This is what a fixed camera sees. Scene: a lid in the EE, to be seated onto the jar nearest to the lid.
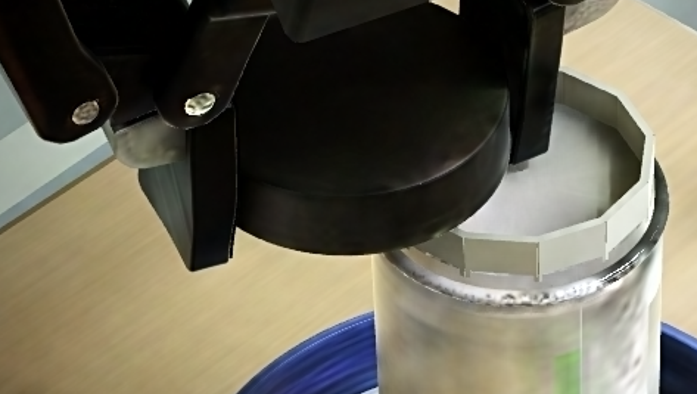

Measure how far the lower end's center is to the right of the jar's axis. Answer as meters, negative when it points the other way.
-0.026
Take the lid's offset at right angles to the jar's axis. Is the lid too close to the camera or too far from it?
Too close
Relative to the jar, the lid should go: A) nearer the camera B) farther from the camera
B
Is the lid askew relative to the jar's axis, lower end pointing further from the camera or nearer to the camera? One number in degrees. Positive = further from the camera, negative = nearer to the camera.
0.9
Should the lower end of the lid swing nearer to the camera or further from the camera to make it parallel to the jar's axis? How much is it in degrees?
Nearer, 0.9°
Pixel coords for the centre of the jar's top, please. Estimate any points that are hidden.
(516, 149)
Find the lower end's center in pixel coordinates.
(350, 148)
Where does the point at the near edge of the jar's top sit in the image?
(522, 242)
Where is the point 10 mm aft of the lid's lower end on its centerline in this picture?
(348, 99)
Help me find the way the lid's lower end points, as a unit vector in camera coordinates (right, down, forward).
[0.02, 0.74, 0.67]
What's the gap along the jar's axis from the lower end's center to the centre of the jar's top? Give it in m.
0.003 m
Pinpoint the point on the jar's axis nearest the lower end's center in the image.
(516, 135)
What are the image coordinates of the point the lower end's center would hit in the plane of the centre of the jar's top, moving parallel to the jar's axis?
(351, 162)
